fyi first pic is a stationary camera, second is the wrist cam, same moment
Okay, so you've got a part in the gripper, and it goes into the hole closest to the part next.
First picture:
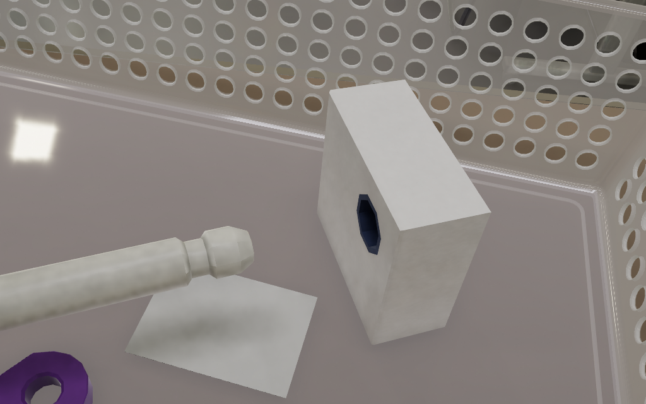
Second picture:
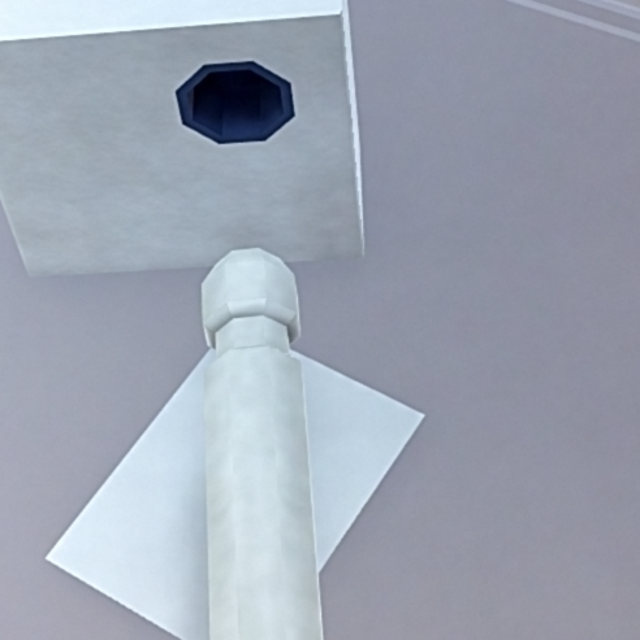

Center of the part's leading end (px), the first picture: (249, 245)
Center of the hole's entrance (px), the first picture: (368, 224)
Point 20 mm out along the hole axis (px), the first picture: (300, 237)
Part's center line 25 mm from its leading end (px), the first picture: (151, 268)
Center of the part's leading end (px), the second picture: (248, 267)
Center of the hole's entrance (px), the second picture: (235, 103)
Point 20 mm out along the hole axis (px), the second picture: (232, 207)
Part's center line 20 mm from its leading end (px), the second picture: (255, 392)
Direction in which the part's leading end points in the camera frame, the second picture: [-0.02, -0.77, 0.64]
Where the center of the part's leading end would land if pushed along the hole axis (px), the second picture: (252, 79)
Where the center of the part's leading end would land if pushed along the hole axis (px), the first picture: (374, 220)

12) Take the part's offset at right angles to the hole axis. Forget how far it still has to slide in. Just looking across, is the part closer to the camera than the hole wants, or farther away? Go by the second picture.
closer

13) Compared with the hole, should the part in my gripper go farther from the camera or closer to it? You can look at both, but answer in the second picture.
It should go farther from the camera.

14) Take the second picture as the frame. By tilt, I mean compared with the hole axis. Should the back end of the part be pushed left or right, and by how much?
Left, 3°

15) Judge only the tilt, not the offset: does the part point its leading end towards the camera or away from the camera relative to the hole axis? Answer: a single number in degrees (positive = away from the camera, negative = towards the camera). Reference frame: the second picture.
2

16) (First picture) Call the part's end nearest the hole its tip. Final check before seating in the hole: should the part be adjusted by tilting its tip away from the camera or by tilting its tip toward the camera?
It should be adjusted by tilting its tip 3° toward the camera.

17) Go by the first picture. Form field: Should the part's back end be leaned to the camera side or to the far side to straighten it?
The back end should be leaned 3° to the far side.
